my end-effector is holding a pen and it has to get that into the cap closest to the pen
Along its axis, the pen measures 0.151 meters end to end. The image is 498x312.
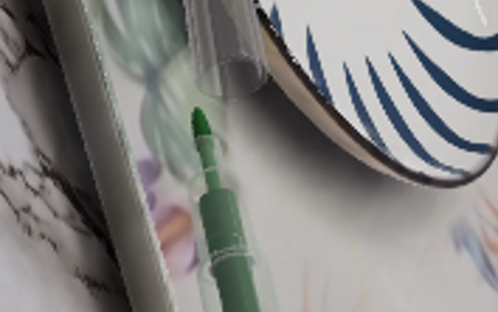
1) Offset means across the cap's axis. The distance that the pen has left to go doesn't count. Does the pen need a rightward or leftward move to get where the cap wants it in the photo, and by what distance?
Rightward, 6 mm
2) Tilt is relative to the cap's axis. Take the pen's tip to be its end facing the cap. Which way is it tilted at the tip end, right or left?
left
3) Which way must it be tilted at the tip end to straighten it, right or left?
right
